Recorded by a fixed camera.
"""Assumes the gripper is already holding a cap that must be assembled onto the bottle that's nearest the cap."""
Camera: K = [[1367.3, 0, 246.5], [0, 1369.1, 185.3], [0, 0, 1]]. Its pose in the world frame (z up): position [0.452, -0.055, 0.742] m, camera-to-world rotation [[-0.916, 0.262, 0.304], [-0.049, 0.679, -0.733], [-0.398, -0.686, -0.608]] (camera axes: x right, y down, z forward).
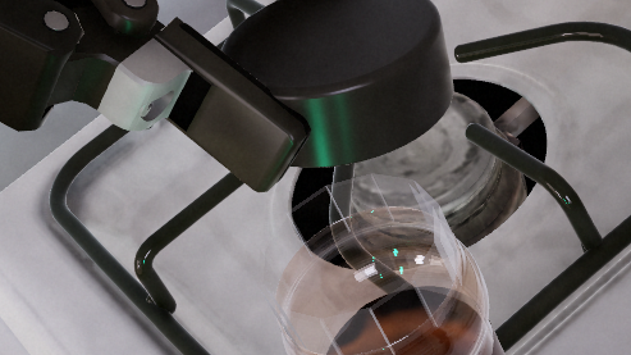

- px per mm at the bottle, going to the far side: 3.0
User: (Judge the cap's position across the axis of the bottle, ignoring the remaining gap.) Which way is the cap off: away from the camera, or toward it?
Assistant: away
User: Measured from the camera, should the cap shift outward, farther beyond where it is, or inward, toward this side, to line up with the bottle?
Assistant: Inward
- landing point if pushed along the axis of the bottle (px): (370, 161)
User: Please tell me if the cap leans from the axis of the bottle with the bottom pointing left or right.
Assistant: left
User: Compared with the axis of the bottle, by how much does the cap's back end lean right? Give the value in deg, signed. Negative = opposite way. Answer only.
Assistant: +12
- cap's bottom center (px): (343, 105)
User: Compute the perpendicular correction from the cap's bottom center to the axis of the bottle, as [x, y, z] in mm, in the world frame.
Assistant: [6.1, 25.5, 0.0]
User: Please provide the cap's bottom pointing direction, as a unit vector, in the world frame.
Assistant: [0.17, 0.15, -0.97]
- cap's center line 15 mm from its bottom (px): (330, 47)
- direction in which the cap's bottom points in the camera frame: [0.22, 0.81, 0.54]
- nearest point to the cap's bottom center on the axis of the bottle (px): (316, 189)
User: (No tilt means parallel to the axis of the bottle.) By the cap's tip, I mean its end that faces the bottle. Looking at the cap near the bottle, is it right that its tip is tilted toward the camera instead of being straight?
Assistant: Yes
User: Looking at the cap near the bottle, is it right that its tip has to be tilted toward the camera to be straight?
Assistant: No
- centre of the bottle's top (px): (346, 245)
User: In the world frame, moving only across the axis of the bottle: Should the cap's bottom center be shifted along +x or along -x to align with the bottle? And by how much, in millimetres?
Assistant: +x, 6.1 mm
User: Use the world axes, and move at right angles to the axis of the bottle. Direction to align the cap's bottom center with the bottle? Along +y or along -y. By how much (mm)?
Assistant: +y, 25.5 mm
